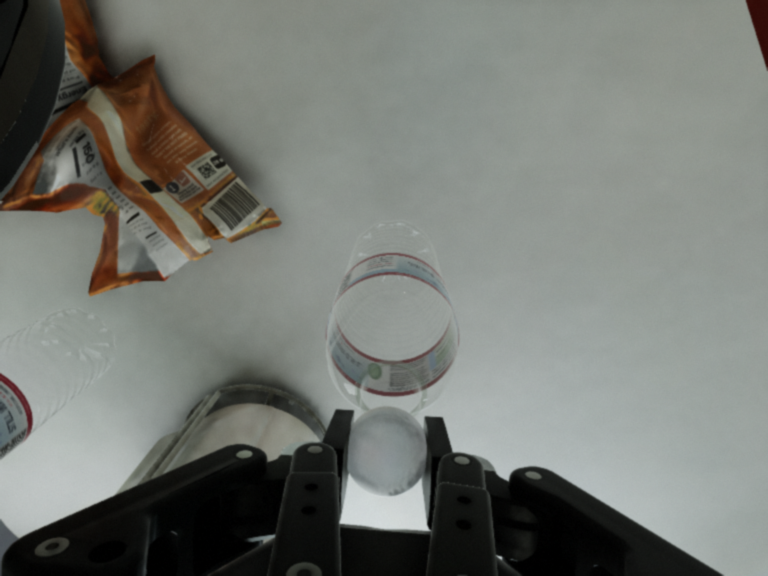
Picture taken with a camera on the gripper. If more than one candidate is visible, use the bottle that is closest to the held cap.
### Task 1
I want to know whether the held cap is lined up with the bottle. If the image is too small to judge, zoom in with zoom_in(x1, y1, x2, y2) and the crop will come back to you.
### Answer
zoom_in(310, 340, 460, 490)
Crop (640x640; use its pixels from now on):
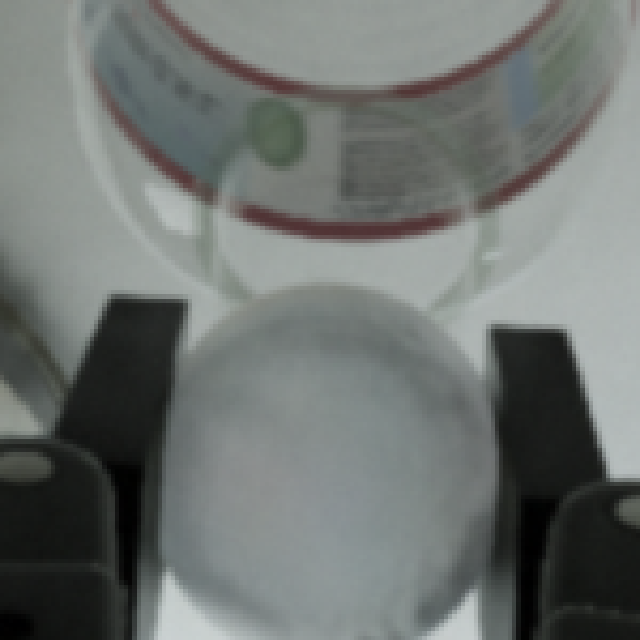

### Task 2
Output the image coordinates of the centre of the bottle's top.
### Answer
[341, 290]

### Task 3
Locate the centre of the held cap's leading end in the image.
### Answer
[327, 451]

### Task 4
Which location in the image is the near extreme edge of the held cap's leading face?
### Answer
[338, 281]

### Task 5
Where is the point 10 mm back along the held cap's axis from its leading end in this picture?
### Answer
[324, 493]

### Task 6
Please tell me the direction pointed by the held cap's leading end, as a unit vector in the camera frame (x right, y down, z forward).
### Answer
[0.03, 0.01, 1.00]

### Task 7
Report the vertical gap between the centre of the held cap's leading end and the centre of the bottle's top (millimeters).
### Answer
8

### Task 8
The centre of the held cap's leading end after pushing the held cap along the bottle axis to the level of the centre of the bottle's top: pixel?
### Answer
[331, 388]

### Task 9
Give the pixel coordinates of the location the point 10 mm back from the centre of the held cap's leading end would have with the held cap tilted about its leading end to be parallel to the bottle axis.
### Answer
[322, 533]

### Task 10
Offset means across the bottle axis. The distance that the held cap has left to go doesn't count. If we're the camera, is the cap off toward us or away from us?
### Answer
away from us

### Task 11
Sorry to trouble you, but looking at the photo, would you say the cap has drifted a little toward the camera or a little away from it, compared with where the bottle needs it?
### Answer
away

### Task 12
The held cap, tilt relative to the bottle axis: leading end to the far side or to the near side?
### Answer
Far side

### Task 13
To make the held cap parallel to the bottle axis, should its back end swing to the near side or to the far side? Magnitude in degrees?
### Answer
20 degrees to the far side
